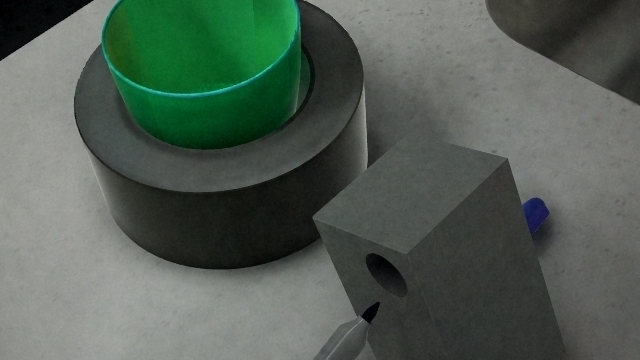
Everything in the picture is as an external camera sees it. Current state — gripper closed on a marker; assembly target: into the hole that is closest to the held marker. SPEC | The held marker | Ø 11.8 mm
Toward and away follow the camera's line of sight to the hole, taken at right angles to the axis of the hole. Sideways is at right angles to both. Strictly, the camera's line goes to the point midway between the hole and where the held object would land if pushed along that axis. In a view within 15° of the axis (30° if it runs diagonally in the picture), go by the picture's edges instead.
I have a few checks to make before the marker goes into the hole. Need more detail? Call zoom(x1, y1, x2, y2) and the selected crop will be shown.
zoom(300, 210, 450, 360)
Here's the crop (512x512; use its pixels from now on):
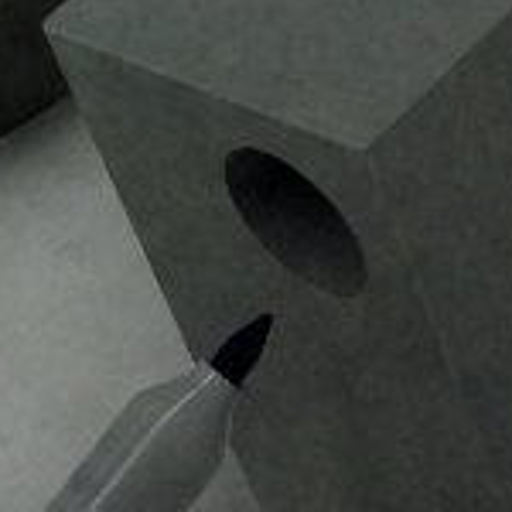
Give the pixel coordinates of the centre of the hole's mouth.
(294, 222)
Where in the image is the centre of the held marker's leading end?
(271, 313)
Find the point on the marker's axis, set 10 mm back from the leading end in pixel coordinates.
(203, 398)
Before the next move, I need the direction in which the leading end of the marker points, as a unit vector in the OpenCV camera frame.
[0.61, -0.79, -0.09]
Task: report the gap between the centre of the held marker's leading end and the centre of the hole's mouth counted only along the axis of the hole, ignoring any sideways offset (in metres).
0.004
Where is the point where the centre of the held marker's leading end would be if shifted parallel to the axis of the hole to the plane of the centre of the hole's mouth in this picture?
(303, 283)
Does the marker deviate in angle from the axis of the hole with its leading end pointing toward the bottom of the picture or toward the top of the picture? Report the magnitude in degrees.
8° up
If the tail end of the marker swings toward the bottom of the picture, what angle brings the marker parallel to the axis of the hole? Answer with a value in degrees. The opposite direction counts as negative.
-8
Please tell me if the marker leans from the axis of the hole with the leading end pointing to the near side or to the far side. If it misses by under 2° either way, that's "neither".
Near side
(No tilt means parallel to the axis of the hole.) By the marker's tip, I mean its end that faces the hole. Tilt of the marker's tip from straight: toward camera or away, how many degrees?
Toward, 32°
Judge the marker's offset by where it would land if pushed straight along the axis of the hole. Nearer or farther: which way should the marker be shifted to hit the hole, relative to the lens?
Nearer
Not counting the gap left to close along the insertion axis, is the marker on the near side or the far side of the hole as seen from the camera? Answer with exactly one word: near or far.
far
